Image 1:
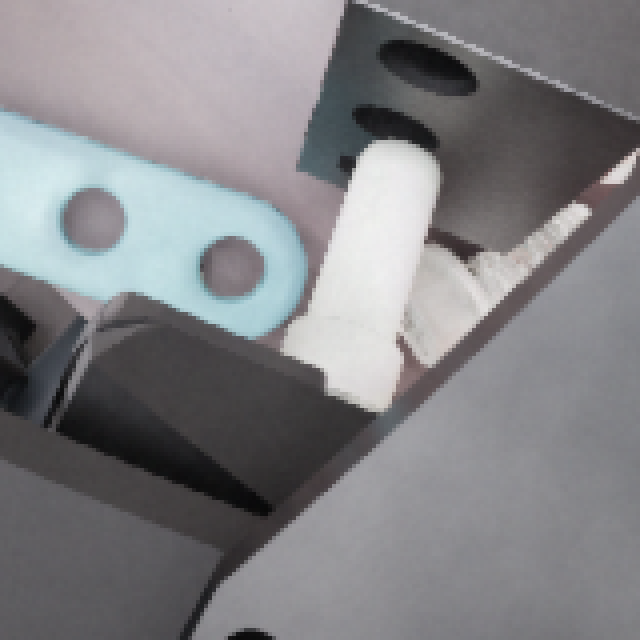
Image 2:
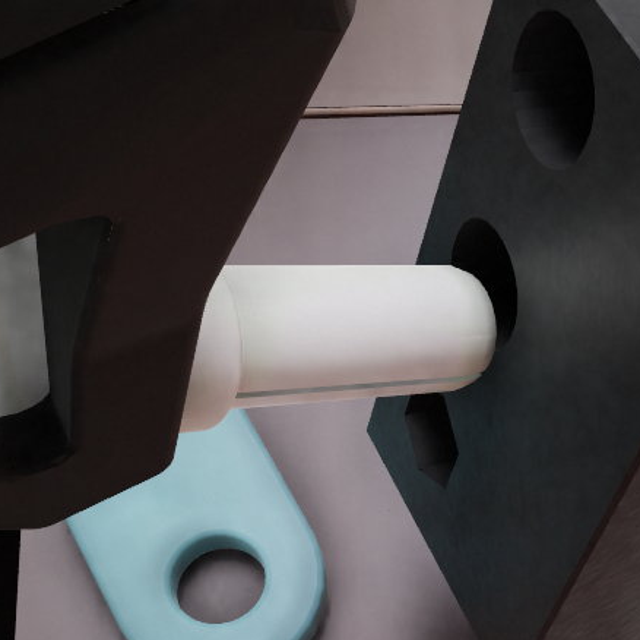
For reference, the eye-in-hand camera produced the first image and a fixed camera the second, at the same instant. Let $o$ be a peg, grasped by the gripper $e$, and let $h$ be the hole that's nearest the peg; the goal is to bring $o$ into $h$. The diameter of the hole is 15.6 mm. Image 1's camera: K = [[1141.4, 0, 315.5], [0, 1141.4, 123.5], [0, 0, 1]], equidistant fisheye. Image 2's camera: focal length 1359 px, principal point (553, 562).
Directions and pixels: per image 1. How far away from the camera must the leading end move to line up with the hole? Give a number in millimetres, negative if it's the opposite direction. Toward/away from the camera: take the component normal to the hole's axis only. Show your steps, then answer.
Image 1: leading end at (403, 158), hole at (395, 129)
Image 2: leading end at (465, 327), hole at (483, 285)
Let g be the gap along the axis, d the offset away from image 1's camera, and s the offset to the right in image 1
s ≈ 3.1 mm
In image 1 it looks 4.1 mm out along the axis: 0.94 g + 0.35 d = 4.1
In image 2 it looks 4.5 mm across the axis (down is positive): 0.69 d + 0.72 s = 4.5
Solving: g = 3.1 mm, d = 3.3 mm
Final answer: -3.3
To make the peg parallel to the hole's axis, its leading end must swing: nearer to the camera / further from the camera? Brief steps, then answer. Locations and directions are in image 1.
If it were straight, the peg would be seen about 71° from end-on
It's seen about 58° from end-on
Its back end leans 71 - 58 = 13° nearer to the camera, so its leading end points further from the camera
Final answer: nearer
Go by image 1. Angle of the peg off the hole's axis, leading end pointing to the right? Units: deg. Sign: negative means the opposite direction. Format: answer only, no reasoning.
-4
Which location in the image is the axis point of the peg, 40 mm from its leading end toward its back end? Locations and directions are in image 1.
(338, 367)
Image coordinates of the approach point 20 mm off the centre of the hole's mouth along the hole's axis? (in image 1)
(352, 235)
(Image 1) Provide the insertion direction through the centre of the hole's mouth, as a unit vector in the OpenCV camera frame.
[0.37, -0.87, 0.33]
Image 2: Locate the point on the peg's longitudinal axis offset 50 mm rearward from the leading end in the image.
(58, 344)
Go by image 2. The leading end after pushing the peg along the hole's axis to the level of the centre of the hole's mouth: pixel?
(488, 323)
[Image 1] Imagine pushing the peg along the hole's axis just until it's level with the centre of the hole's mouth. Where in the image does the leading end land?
(410, 142)
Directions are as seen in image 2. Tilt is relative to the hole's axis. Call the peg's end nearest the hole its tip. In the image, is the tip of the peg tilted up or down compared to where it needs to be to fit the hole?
down
